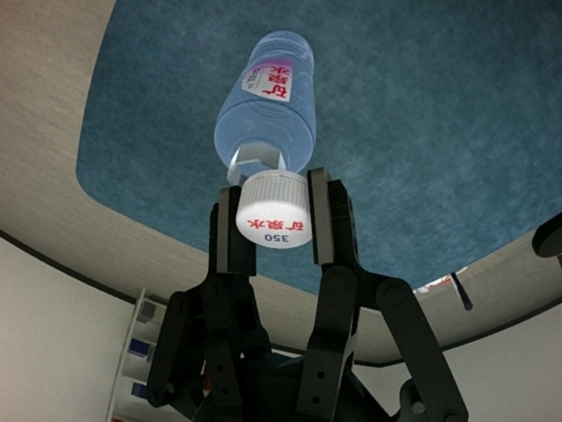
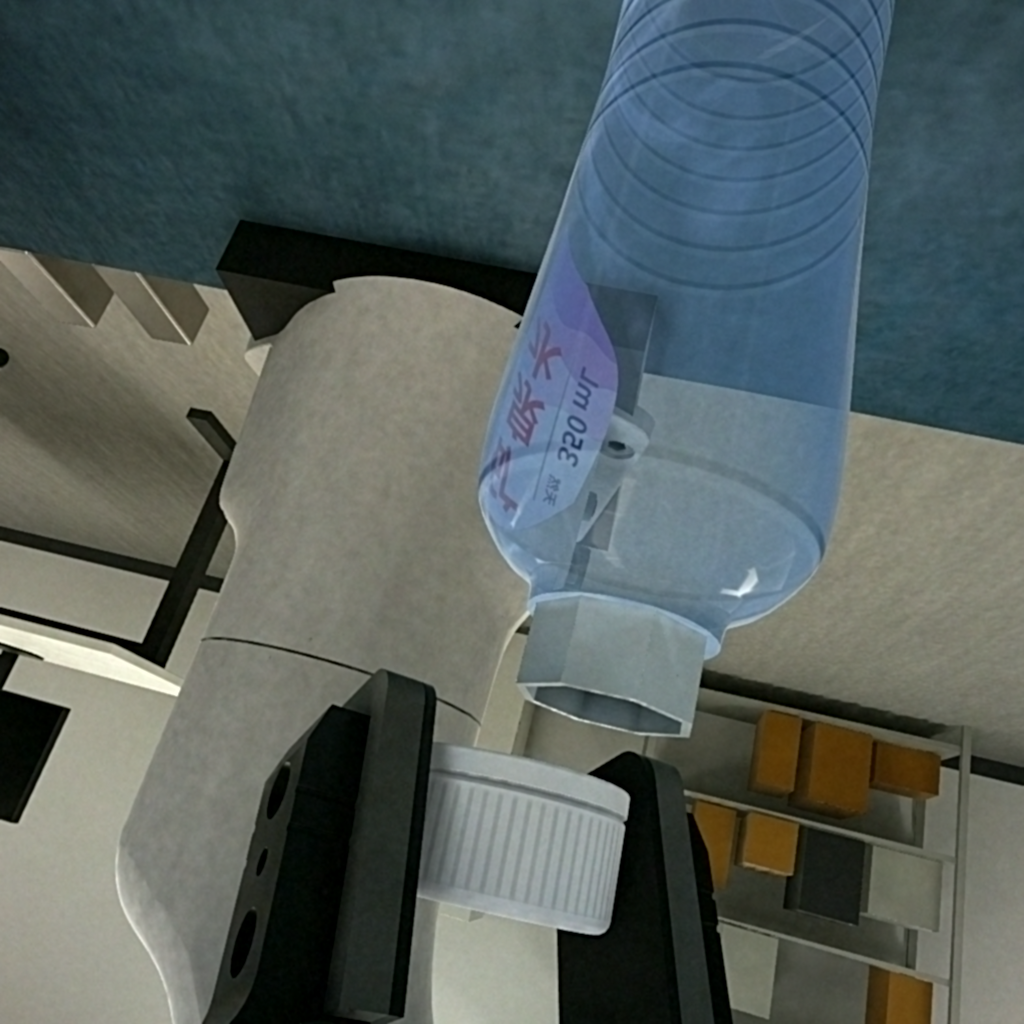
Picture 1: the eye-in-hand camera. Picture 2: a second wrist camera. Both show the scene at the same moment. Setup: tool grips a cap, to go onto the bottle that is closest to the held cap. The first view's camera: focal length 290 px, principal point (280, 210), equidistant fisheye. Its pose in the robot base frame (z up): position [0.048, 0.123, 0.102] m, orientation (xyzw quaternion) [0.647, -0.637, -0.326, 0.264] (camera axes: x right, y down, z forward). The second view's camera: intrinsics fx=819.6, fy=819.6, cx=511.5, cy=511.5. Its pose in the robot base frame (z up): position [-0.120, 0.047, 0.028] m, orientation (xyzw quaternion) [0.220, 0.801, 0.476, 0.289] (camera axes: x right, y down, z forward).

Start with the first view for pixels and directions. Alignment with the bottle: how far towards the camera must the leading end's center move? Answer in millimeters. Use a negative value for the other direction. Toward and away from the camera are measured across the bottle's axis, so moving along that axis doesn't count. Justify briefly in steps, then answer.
The first view: leading end at (279, 196), bottle at (254, 181)
The second view: leading end at (508, 771), bottle at (603, 710)
Let g be the gap along the axis, d the offset away from the first view's camera, and s the offset to the right in the first view
s ≈ 12.3 mm
In the first view it looks 4.1 mm out along the axis: 0.7 g + 0.71 d - 0.05 s = 4.1
In the second view it looks 10.9 mm out along the axis: 0.98 g - 0.08 d - 0.17 s = 10.9
Solving: g = 12.8 mm, d = -5.9 mm
Answer: -5.9
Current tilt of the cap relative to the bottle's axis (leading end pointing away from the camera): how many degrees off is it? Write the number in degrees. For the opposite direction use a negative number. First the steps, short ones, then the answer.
Leading end at (279, 196)
10 mm back along its center line: (277, 215)
If it were straight, that would be at (277, 214)
The difference has a component of 1.0 px farther from the camera
At about 1.57 px/mm, that's 1.0 / 1.57 = 0.6 mm
Its back end leans asin(0.6 / 10) = 3° that way, so its leading end points closer to the camera
Answer: -3
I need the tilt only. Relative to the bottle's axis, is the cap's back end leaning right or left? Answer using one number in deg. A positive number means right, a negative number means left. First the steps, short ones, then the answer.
Leading end at (279, 196)
10 mm back along its center line: (277, 215)
If it were straight, that would be at (277, 214)
The difference has a component of 0.0 px left
At about 2.45 px/mm, that's 0.0 / 2.45 = 0.0 mm
Its back end leans asin(0.0 / 10) = 0° that way
Answer: 0
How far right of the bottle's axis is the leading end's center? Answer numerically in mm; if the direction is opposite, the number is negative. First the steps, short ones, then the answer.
Leading end at (279, 196), bottle at (254, 181)
Gap along the axis ≈ 12.6 mm
Pushed straight on, it lands at (282, 176)
Its miss has a component of 26.3 px right
Scale that way ≈ 2.14 px/mm
Offset = 26.3 / 2.14 = 12.3 mm
Answer: 12.3
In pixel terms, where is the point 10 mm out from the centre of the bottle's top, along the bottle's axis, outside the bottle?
(251, 196)
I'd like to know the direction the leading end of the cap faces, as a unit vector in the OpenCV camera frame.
[0.10, -0.79, 0.60]
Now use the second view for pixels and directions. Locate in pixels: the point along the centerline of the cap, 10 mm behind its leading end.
(492, 849)
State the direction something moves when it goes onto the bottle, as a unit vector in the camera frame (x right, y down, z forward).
[0.25, -0.89, 0.38]
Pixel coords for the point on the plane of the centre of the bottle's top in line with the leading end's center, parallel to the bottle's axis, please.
(531, 681)
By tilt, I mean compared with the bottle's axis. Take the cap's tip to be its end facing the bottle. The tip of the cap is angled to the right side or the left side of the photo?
It is angled to the left side.
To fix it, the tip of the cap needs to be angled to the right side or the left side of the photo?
It needs to be angled to the right side.
